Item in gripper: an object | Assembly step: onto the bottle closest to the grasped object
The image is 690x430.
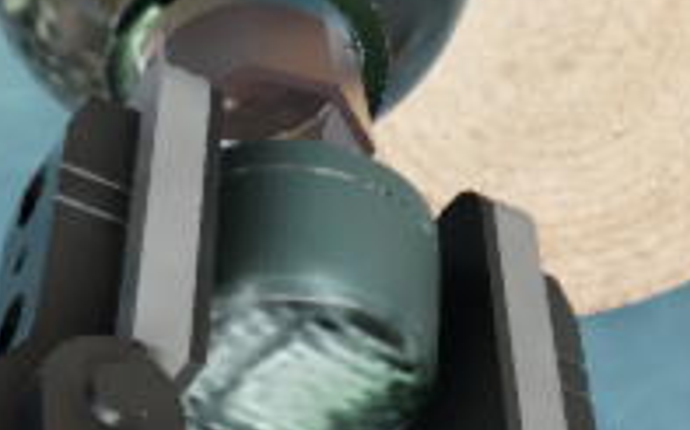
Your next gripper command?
Swing the object's rear end 10° to the right and 12° toward the viewer, pivoting on its leading end. Shift the object 2 mm to the left and 4 mm toward the viewer. Then guide it straight on.

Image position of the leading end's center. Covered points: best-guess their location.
(294, 233)

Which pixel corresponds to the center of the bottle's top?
(260, 162)

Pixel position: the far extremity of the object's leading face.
(309, 318)

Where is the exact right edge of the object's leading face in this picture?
(438, 232)

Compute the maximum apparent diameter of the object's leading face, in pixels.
288

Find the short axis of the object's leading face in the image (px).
181

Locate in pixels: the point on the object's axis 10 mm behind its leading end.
(287, 312)

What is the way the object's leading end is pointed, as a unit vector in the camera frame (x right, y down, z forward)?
[0.06, -0.75, 0.66]

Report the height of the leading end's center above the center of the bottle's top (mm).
8

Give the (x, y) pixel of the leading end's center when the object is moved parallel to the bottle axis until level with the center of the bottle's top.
(287, 188)
